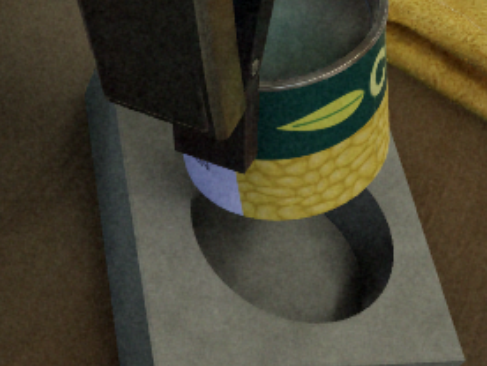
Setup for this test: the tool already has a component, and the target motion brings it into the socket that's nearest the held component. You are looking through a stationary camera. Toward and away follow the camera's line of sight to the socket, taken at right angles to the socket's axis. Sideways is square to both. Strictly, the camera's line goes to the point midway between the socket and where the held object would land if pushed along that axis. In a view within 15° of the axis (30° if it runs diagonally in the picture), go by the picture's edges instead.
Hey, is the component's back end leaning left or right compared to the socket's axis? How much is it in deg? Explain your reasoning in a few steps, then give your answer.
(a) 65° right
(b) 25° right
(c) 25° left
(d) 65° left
Leading end at (287, 141)
30 mm back along its center line: (278, 71)
If it were straight, that would be at (324, 79)
The difference has a component of 43.1 px left
At about 3.41 px/mm, that's 43.1 / 3.41 = 12.6 mm
Its back end leans asin(12.6 / 30) = 25° that way, so its leading end points right
Final answer: c
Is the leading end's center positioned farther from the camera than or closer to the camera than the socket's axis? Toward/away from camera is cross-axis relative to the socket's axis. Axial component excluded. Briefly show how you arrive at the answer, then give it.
Leading end at (287, 141), socket at (295, 226)
Gap along the axis ≈ 15.4 mm
Pushed straight in, it lands at (269, 170)
Its miss has a component of 34.0 px farther from the camera
Scale that way ≈ 2.36 px/mm
Offset = 34.0 / 2.36 = 14.4 mm
Final answer: farther
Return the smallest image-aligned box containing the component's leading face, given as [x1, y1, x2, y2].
[184, 71, 388, 221]
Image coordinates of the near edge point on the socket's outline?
(249, 303)
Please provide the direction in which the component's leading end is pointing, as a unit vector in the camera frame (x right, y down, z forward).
[0.01, 0.70, 0.71]
